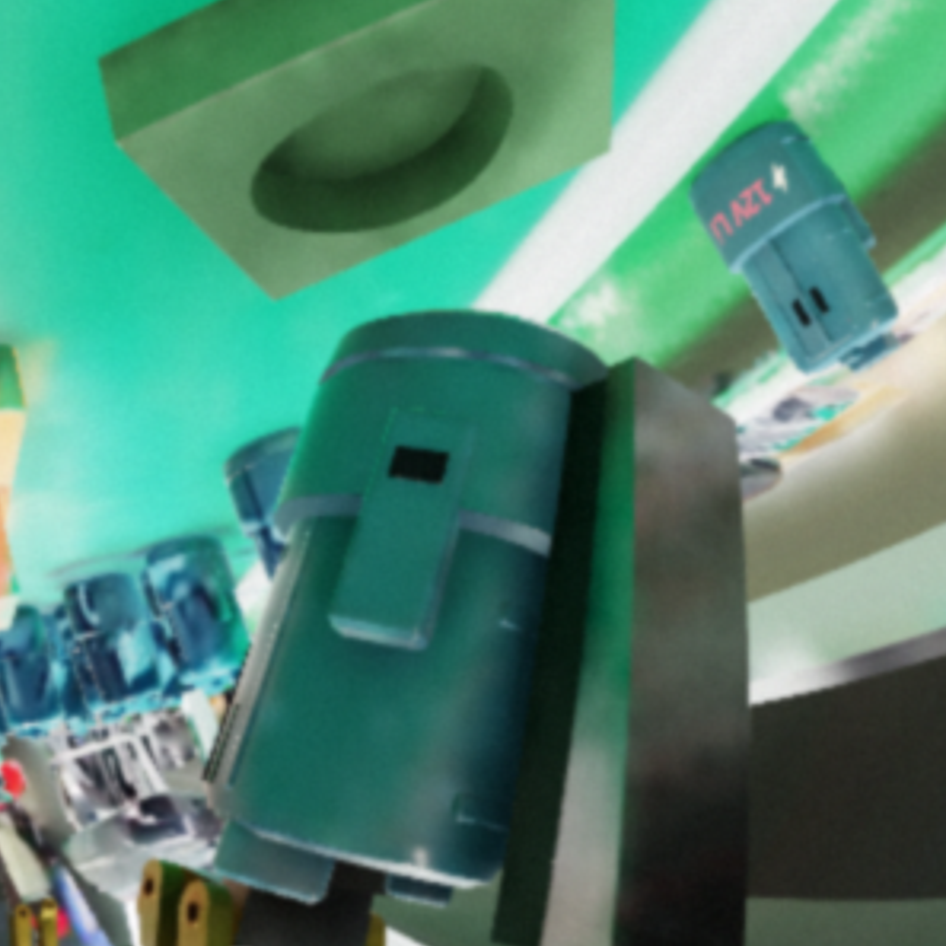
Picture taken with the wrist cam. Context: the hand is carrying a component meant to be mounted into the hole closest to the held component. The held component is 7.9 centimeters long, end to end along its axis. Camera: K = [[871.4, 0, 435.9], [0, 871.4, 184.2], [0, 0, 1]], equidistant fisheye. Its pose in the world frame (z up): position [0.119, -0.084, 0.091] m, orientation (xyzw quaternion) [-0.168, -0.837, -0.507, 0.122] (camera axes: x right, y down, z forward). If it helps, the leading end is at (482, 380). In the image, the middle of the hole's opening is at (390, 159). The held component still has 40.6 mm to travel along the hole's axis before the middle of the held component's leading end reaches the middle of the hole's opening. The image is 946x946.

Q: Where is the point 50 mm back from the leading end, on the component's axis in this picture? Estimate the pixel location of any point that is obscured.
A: (400, 695)

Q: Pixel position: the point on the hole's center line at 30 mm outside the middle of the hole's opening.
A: (458, 313)

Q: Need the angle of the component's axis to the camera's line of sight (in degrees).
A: 58°

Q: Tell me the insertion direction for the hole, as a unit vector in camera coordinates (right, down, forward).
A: [-0.38, -0.81, 0.46]

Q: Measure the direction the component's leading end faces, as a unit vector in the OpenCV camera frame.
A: [0.23, -0.68, 0.69]

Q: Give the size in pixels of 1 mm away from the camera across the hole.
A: 2.9

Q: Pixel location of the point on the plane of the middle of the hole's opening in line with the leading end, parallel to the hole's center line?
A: (388, 169)

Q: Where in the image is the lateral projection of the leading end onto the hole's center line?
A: (485, 374)

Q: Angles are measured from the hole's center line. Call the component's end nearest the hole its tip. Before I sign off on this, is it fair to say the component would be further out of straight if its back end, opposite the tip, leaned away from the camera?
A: No

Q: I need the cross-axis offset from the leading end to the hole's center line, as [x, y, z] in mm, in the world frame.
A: [-0.9, -2.7, 0.0]

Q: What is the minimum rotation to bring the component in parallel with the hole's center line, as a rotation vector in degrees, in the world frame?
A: [-22, -32, 0]

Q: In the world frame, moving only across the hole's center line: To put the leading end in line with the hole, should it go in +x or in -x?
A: -x

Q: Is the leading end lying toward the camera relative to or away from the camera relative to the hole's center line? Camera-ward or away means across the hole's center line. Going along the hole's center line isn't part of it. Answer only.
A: away

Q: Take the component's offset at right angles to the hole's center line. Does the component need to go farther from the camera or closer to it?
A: Closer to the camera, by 2.7 mm.

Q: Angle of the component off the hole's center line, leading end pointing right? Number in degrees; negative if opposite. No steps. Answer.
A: 31

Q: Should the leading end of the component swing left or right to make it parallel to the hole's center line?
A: left

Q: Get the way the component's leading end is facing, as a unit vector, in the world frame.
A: [-0.51, 0.36, -0.78]

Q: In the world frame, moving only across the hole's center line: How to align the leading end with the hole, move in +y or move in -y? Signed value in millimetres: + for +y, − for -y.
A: -2.7
